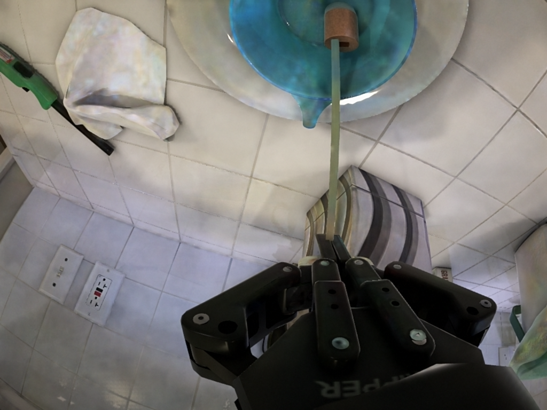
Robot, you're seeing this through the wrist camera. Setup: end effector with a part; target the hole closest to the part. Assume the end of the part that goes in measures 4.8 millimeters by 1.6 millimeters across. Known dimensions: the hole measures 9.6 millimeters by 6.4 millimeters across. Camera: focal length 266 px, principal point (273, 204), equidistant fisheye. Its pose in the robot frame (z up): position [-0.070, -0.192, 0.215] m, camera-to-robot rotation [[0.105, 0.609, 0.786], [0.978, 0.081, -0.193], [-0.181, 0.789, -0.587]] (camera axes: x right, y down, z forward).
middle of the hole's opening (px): (341, 44)
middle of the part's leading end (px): (334, 39)
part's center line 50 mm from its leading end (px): (335, 120)
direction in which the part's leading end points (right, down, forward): [0.02, -0.98, -0.20]
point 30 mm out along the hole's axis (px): (341, 87)
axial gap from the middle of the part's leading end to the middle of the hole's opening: 0.7 mm
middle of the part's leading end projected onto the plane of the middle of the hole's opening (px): (334, 38)
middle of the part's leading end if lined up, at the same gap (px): (341, 45)
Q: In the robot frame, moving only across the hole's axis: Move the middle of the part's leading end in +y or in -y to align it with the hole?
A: +y
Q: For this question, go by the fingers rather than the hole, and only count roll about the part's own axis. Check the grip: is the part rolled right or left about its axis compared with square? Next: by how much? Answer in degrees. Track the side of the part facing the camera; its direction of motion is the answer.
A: Can't tell exactly from this view: probably between 40° left and 17° right. A closer look or another angle would help.
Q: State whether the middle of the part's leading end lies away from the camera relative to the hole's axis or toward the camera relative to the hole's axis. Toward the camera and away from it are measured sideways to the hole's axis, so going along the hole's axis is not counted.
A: toward
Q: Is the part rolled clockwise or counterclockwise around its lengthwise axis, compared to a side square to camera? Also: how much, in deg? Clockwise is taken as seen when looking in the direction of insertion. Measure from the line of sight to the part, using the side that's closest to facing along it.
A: Can't tell exactly from this view: probably between 23° clockwise and 34° counterclockwise. A closer look or another angle would help.
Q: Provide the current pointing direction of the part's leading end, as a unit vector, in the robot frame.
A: [-0.75, -0.02, -0.66]
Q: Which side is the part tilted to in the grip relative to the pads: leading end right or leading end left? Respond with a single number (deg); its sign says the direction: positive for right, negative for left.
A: 0
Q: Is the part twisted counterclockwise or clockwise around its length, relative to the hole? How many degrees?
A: Can't tell exactly from this view: somewhere between 33° clockwise and 24° counterclockwise. A closer look or another angle would help.
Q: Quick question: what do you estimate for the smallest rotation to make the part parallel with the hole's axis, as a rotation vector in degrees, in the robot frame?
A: [1, -7, -1]
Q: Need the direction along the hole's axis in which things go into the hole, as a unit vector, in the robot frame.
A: [-0.66, 0.00, -0.75]
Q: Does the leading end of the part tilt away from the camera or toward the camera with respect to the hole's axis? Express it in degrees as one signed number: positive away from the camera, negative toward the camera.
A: -7
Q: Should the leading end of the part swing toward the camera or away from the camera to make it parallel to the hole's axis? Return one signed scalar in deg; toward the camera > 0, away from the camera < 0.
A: -7
